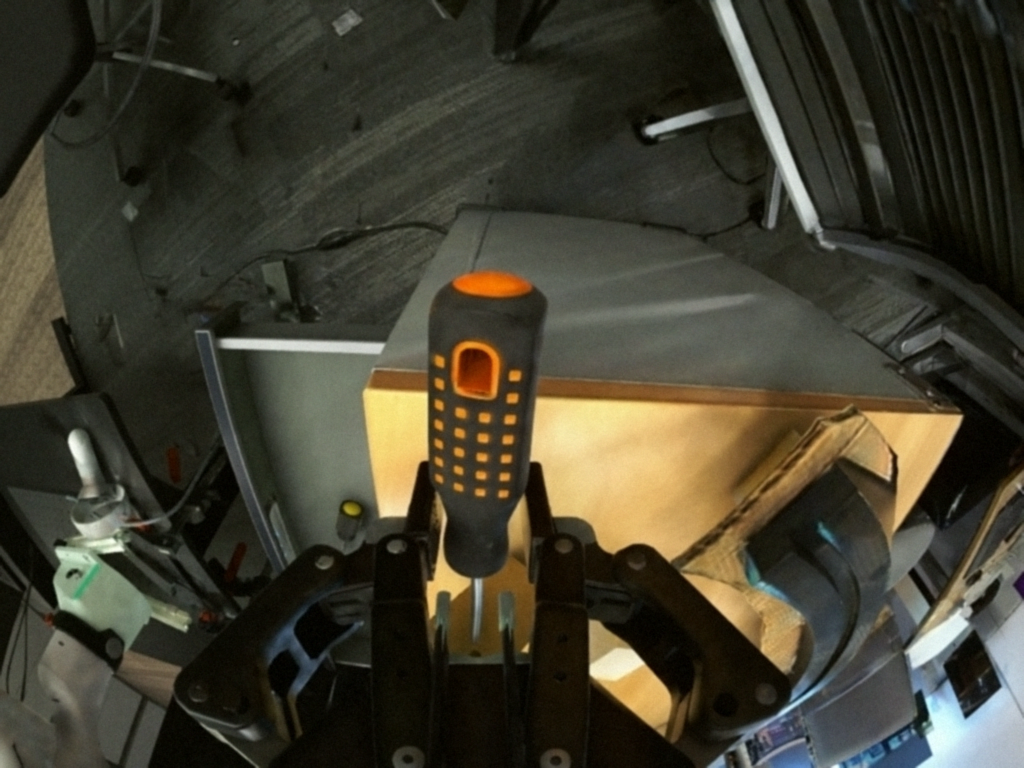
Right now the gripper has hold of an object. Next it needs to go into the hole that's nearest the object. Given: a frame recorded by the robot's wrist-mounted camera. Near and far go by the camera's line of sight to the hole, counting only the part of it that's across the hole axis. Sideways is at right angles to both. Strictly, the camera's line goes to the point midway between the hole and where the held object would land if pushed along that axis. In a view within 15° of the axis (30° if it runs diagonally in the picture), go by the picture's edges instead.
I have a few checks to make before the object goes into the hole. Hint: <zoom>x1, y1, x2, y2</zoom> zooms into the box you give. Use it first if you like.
<zoom>430, 610, 530, 710</zoom>
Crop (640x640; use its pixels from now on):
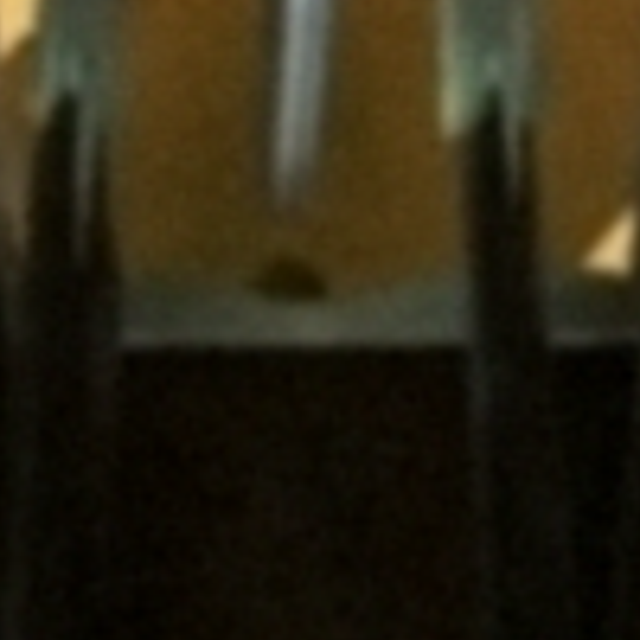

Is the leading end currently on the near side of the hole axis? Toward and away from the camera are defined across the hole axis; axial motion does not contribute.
No

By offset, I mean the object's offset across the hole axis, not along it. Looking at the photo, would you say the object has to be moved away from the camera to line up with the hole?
No

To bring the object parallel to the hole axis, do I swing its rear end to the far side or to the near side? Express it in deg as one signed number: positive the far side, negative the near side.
12

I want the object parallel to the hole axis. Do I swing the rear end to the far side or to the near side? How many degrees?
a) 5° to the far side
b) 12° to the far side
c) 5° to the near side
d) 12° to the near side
b

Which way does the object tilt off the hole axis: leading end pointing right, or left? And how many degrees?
Right, 16°

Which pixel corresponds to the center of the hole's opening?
x=290, y=291

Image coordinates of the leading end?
x=281, y=215

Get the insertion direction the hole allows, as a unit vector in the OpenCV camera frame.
[-0.42, 0.80, 0.43]

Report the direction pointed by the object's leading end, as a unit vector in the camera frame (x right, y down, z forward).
[-0.08, 0.87, 0.48]

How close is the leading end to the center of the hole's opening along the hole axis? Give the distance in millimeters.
2 mm

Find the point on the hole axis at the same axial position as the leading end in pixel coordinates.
x=300, y=281

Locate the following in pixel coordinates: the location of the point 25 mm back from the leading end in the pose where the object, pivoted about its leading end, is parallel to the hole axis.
x=409, y=74

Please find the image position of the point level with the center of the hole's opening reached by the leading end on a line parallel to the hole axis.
x=271, y=225

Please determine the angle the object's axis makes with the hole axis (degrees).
20°
